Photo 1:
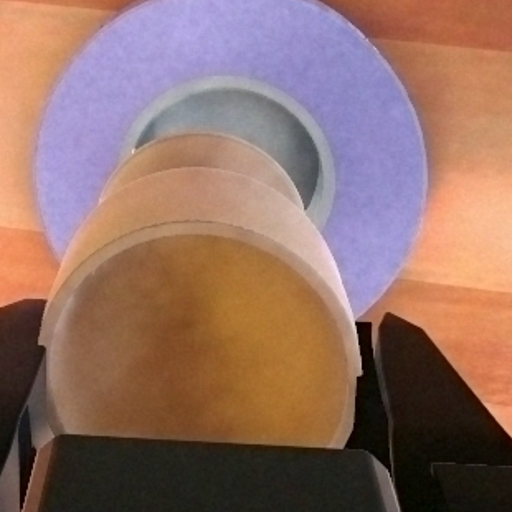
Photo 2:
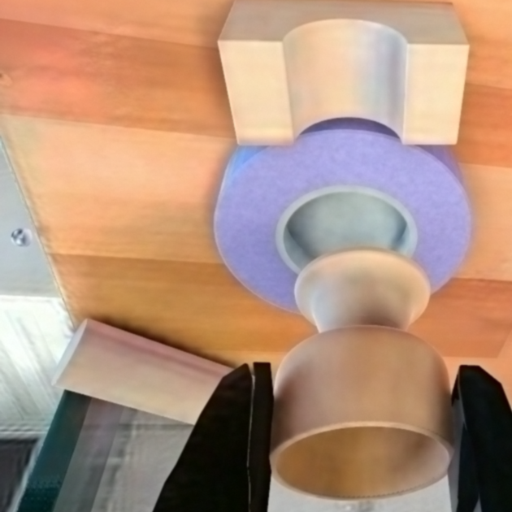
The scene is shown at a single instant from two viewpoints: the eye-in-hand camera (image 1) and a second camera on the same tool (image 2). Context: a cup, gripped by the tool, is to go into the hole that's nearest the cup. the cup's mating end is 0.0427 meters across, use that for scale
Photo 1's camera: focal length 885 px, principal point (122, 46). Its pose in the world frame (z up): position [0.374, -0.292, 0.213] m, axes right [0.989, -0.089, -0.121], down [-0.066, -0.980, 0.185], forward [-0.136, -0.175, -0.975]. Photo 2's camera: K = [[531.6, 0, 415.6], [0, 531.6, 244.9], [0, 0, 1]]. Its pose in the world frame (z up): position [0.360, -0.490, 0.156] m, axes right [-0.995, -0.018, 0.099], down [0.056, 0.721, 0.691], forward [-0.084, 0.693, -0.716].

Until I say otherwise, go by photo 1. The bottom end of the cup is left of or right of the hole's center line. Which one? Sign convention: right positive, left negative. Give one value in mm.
-5

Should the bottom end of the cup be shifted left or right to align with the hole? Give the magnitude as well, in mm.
5 mm right

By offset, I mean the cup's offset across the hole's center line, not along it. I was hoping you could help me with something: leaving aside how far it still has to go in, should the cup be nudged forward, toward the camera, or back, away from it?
forward

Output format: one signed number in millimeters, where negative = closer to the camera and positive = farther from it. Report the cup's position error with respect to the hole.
2

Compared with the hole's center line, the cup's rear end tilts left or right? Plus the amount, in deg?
1.4 deg right

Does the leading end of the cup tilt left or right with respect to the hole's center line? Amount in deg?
1.4 deg left

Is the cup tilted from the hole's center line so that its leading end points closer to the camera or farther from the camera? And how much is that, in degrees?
1.5 deg farther
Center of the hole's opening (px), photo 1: (224, 181)
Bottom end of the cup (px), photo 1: (199, 232)
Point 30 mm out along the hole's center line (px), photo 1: (223, 232)
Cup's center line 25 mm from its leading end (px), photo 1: (198, 285)
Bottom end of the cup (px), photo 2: (363, 292)
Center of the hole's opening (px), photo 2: (347, 241)
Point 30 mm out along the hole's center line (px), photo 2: (348, 306)
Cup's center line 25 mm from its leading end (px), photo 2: (363, 359)
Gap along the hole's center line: 26 mm
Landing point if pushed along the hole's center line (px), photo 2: (361, 237)
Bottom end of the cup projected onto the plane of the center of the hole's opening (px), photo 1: (203, 188)
